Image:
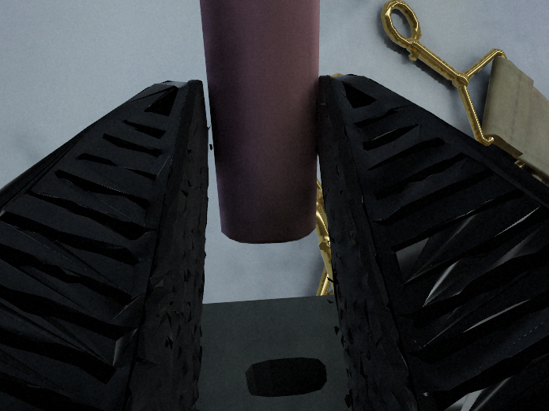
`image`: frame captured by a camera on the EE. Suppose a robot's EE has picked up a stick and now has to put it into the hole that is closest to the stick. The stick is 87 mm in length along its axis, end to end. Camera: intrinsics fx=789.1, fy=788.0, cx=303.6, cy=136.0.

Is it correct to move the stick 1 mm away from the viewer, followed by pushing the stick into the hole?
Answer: No. That move goes the wrong way. Tilt the stick's rear end 3.7° to the left, pivoting on its leading end. Move the stick 1 mm toward the viewer. Then push it straight in.
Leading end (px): (268, 232)
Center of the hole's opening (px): (285, 376)
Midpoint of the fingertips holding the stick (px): (261, 99)
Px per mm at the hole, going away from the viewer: 5.8
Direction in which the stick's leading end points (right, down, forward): [0.00, 0.77, 0.64]
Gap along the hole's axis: 33 mm
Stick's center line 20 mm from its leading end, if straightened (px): (253, 113)
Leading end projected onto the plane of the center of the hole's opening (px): (287, 372)
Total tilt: 4.1°
